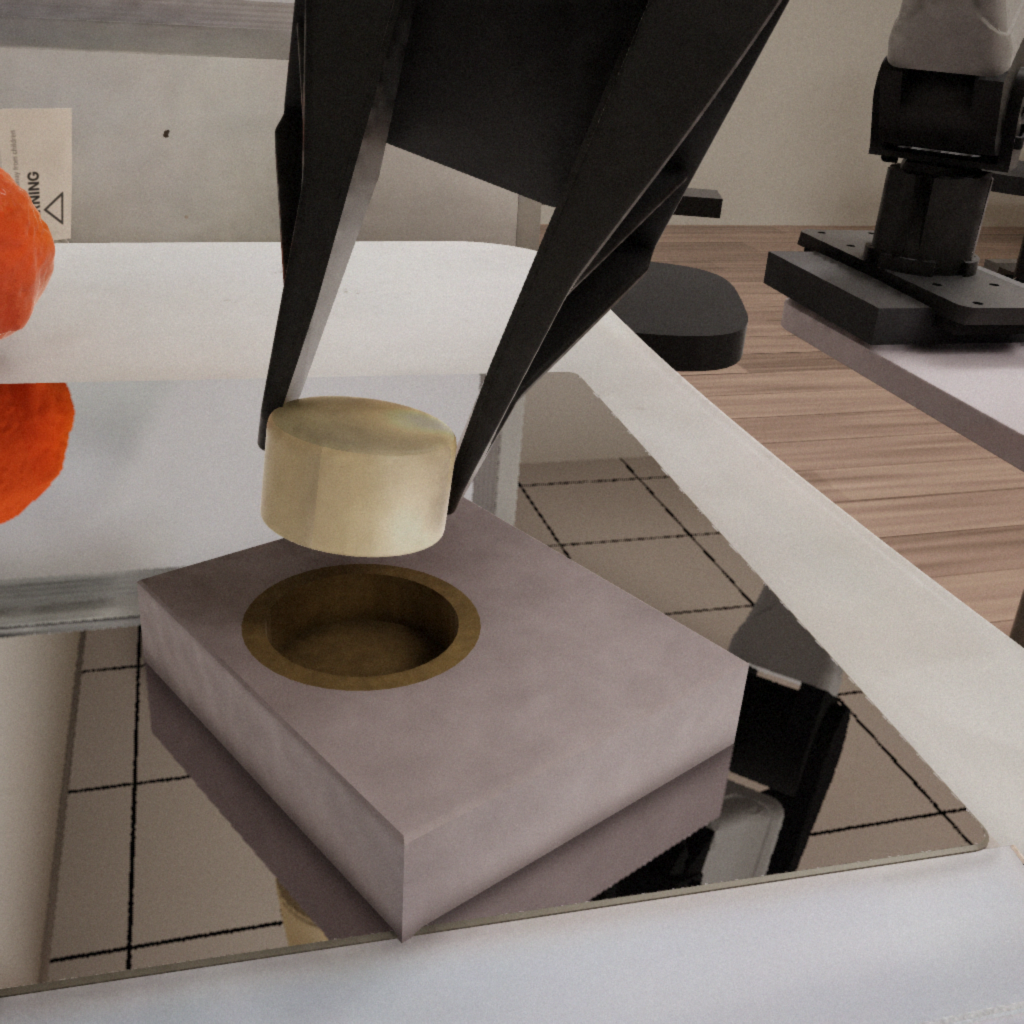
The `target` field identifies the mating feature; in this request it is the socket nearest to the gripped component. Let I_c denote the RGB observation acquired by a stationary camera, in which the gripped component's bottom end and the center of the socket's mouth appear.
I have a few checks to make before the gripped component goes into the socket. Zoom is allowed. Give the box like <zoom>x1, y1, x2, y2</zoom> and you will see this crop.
<zoom>160, 270, 570, 680</zoom>
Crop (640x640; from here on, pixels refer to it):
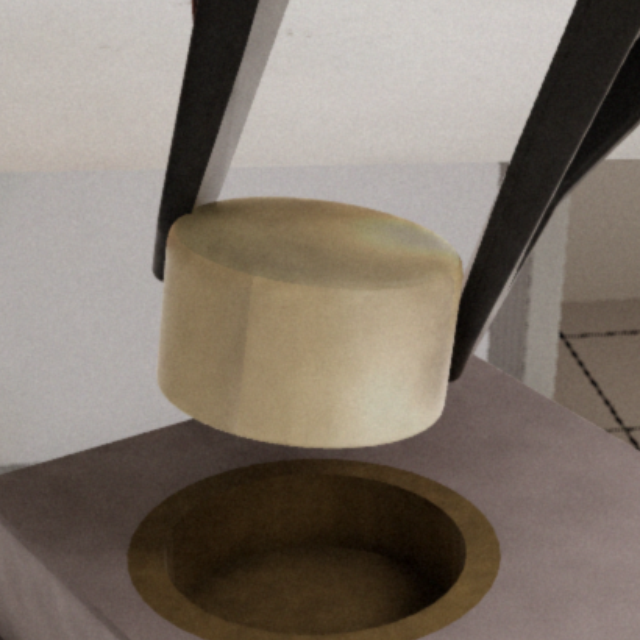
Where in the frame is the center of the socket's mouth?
(316, 548)
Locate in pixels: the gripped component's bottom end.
(301, 389)
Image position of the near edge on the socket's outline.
(317, 635)
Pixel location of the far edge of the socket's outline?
(316, 474)
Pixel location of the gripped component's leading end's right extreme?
(443, 403)
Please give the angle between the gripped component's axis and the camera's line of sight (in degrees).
68
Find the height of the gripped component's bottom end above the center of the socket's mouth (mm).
20.2
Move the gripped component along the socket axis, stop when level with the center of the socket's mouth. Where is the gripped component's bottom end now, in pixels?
(301, 553)
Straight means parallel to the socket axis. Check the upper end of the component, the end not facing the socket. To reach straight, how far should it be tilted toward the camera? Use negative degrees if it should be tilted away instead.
4°
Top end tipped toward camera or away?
away
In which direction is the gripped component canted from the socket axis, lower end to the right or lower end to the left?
left
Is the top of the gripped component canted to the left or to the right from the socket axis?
right
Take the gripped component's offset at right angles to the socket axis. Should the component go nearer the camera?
No
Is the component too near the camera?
Yes
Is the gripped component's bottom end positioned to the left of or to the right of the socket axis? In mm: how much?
1.6 mm left
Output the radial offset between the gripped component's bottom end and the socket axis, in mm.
1.9
